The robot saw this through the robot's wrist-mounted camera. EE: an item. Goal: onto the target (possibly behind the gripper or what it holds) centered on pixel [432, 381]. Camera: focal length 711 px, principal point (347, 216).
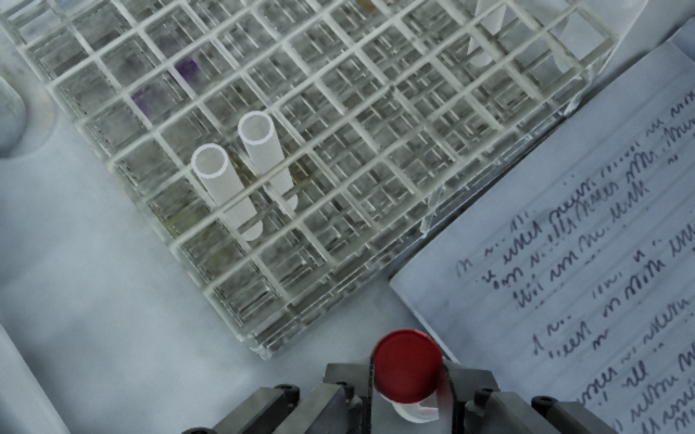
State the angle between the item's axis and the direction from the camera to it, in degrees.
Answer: 6°
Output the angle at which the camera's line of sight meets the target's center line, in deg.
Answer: 7°
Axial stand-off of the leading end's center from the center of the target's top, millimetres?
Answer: Can't tell exactly when looking along the axis: roughly 0 to 15 mm. A side view would help.
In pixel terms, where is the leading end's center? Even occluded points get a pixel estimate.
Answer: (405, 369)
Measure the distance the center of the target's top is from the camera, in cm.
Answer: 24.0 cm
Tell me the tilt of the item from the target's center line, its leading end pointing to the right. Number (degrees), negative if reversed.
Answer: 2
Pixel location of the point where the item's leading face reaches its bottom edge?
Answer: (405, 406)
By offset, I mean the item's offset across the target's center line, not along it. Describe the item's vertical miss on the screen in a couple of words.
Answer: Too far up
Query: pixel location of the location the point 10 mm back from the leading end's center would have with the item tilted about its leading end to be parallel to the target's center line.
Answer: (407, 366)
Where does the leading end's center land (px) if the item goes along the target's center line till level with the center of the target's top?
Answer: (404, 370)
